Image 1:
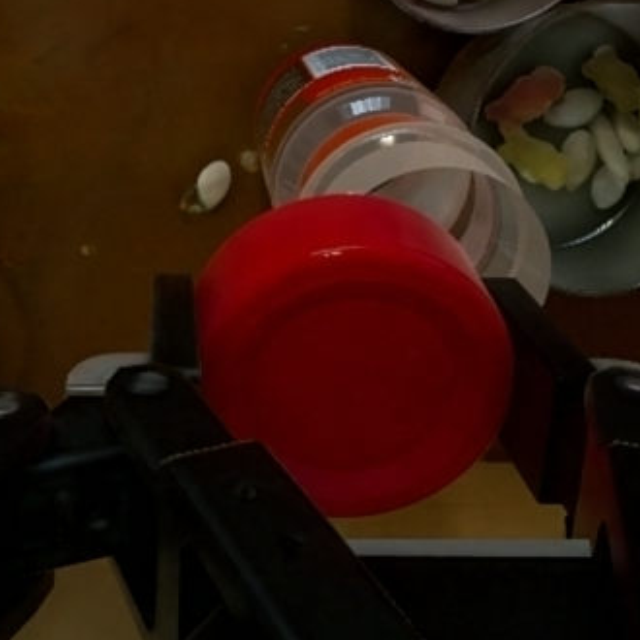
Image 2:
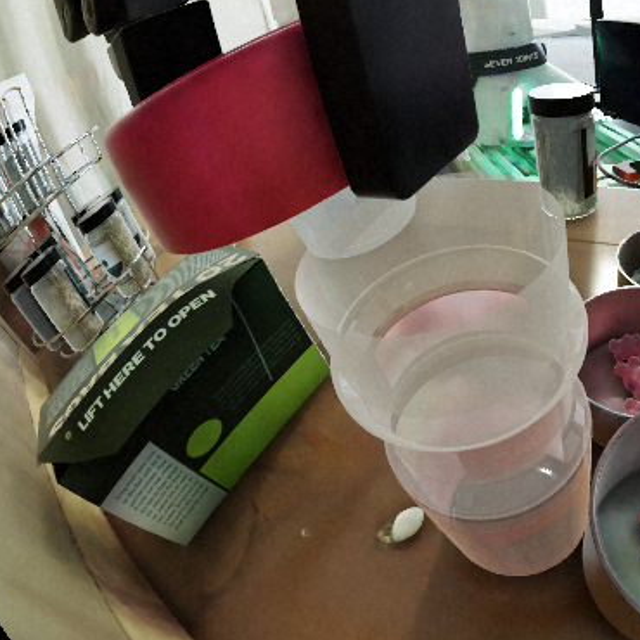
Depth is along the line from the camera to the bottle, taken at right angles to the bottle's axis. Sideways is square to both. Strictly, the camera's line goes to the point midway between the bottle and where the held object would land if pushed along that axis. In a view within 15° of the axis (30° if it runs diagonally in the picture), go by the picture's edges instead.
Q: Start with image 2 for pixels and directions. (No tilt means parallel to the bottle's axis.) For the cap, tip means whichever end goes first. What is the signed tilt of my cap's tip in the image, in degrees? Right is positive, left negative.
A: 3°
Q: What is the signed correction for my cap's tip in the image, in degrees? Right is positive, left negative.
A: -3°
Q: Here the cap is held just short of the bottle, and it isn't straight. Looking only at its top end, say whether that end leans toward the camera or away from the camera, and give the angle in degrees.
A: Toward the camera, 3°
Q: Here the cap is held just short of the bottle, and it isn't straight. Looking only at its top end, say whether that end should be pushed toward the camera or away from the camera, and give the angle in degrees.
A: Away from the camera, 3°
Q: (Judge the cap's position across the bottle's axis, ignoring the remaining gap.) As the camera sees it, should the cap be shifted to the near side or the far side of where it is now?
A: the near side
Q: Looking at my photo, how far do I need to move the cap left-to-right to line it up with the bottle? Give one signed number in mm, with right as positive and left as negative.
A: +16.8 mm
